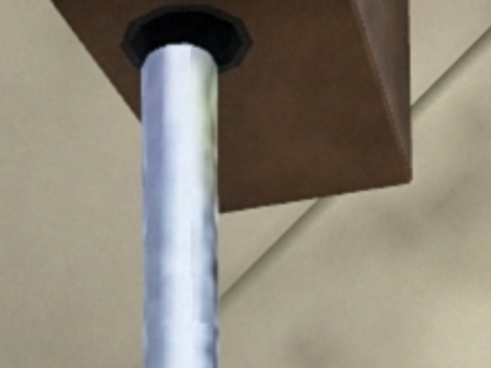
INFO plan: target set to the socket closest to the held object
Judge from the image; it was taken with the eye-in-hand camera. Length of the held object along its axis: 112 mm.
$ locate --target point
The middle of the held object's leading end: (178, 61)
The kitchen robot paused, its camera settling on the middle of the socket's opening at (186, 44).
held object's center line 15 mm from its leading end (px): (180, 240)
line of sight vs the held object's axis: 61°
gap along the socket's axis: 2.4 mm
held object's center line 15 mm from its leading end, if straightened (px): (179, 238)
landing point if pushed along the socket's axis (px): (178, 33)
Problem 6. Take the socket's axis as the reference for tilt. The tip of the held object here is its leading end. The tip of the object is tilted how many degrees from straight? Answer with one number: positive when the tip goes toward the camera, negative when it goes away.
+2°
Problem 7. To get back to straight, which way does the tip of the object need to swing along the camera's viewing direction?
Away from the camera
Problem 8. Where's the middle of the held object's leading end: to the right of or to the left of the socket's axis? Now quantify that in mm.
left, 0.6 mm
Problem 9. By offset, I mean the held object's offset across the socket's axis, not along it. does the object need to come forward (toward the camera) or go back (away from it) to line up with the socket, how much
back, 1.5 mm
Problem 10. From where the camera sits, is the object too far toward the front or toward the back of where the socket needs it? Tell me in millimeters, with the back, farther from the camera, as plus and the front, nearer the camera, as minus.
-1.5 mm
